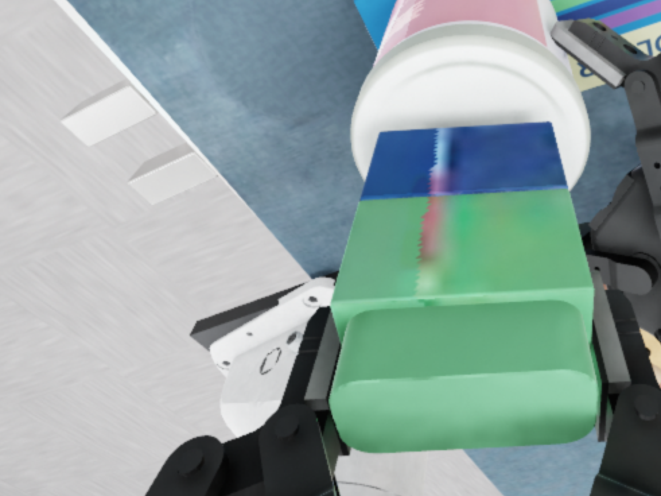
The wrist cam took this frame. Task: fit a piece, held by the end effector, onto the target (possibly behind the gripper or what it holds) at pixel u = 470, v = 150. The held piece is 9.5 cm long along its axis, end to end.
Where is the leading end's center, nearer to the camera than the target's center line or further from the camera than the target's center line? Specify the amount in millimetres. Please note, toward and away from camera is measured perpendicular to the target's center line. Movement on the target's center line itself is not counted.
9.1 mm further
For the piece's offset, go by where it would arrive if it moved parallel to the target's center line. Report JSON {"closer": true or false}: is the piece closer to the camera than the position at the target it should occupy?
{"closer": false}
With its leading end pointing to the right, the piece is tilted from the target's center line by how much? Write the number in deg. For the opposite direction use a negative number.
-1
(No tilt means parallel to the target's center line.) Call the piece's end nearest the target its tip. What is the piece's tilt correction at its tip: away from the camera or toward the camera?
The tip needs 3° toward the camera.
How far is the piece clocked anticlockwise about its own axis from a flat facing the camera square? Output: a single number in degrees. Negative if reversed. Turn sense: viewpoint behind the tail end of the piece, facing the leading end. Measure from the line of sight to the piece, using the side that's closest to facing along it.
4
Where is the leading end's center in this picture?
(471, 194)
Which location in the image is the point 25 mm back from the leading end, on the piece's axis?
(470, 240)
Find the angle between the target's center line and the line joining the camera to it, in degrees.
37
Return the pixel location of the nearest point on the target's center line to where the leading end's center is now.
(469, 175)
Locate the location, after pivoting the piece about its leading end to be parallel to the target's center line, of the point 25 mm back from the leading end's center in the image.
(469, 243)
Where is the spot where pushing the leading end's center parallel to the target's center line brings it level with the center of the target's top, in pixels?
(471, 168)
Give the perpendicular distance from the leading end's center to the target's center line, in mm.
9.1
